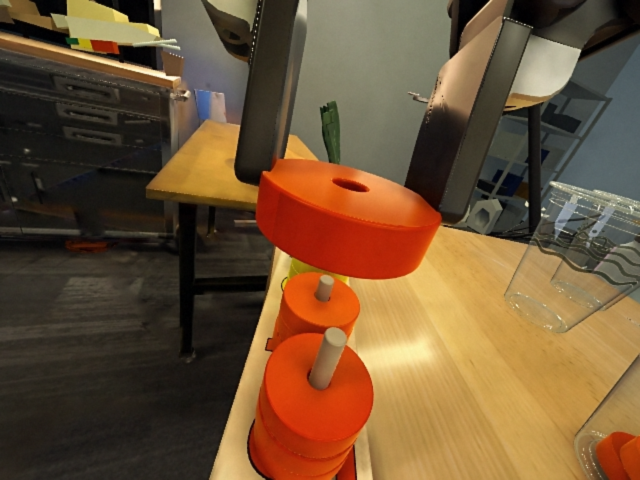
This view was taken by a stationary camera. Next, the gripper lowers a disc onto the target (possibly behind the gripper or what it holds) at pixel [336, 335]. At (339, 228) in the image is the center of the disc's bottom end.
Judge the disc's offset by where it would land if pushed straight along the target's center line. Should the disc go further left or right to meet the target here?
right
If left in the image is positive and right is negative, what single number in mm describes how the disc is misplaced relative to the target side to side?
+8 mm
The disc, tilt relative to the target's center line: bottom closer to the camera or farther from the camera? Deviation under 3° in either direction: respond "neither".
neither
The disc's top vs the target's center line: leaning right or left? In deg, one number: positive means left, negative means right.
0.4
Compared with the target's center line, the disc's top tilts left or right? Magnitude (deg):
0.4° left
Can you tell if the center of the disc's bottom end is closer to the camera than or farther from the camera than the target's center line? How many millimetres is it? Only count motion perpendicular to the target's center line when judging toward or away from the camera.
3 mm closer
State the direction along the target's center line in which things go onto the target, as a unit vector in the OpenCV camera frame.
[-0.24, 0.85, 0.46]
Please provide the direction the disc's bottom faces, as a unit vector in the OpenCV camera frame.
[-0.23, 0.86, 0.46]
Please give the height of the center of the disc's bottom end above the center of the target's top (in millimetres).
34
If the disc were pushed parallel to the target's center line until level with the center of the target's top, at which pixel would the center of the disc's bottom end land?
(306, 333)
